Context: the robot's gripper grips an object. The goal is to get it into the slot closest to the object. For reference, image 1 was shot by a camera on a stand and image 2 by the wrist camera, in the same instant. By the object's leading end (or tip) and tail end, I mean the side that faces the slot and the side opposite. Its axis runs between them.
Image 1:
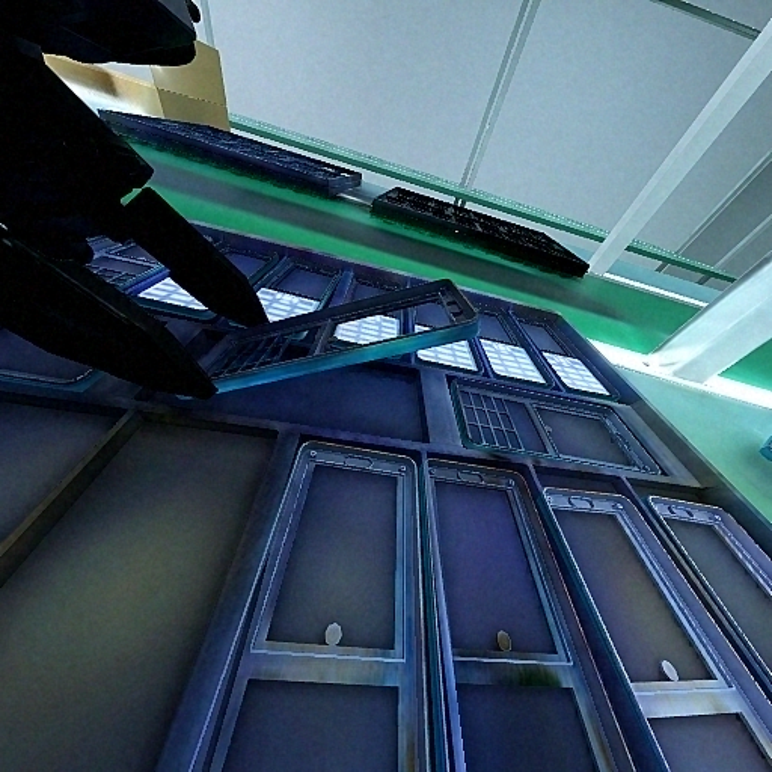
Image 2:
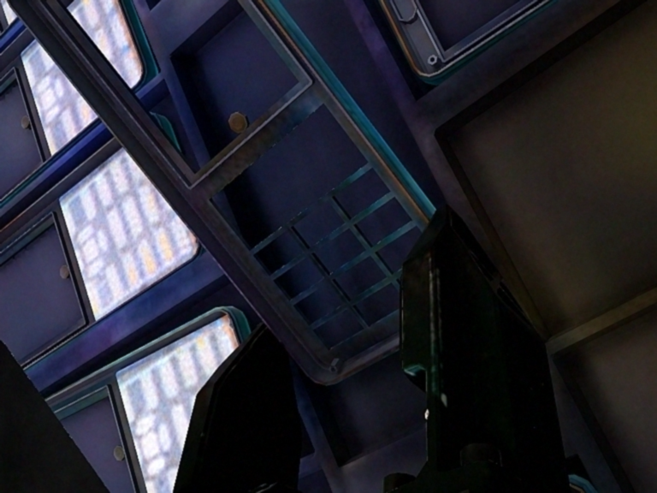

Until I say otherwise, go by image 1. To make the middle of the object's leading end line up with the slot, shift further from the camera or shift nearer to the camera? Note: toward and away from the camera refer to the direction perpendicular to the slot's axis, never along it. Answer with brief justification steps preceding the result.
Image 1: leading end at [328, 342], slot at [307, 380]
Image 2: leading end at [246, 129], slot at [320, 187]
Let g be the gap along the axis, d the offset away from image 1's camera, and s the offset to the right in image 1
s ≈ 9.7 mm
In image 1 it looks 18.7 mm out along the axis: 0.71 g + 0.7 d - 0.03 s = 18.7
In image 2 it looks -9.1 mm across the axis (down is positive): 0.82 d - 0.58 s = -9.1
Solving: g = 30.9 mm, d = -4.2 mm
Answer: Further

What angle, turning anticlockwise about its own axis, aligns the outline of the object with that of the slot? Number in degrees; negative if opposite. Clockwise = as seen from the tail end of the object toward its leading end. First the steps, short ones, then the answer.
Across its leading end, its midline runs from [211, 368] to [464, 310]
Matched to the slot, that would run from [213, 367] to [465, 312]
So it's rolled about 1° anticlockwise
Answer: -1

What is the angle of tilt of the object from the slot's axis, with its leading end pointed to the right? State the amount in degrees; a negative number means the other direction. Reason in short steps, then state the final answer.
Leading end at [328, 342]
10 mm back along its center line: [320, 323]
If it were straight, that would be at [329, 324]
The difference has a component of 9.5 px to the left
At about 2.26 px/mm, that's 9.5 / 2.26 = 4.2 mm
Its tail end leans asin(4.2 / 10) = 25° that way, so its leading end points to the right
Answer: 25

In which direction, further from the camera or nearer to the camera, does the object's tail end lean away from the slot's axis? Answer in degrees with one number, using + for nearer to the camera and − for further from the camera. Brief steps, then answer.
If it were straight, the object would be seen about 54° from end-on
It's seen about 67° from end-on
Its tail end leans 67 - 54 = 13° further from the camera, so its leading end points nearer to the camera
Answer: -13

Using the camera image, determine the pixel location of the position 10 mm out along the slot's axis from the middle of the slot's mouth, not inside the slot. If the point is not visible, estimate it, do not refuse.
[307, 367]

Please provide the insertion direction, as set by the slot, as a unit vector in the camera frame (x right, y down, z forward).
[-0.22, 0.70, 0.68]

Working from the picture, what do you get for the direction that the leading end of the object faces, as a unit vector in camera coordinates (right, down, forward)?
[0.24, 0.77, 0.59]

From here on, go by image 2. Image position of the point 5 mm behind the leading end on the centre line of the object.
[237, 134]

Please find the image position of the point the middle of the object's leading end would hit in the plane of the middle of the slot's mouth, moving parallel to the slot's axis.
[312, 152]

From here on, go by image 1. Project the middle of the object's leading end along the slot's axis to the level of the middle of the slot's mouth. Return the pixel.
[324, 386]
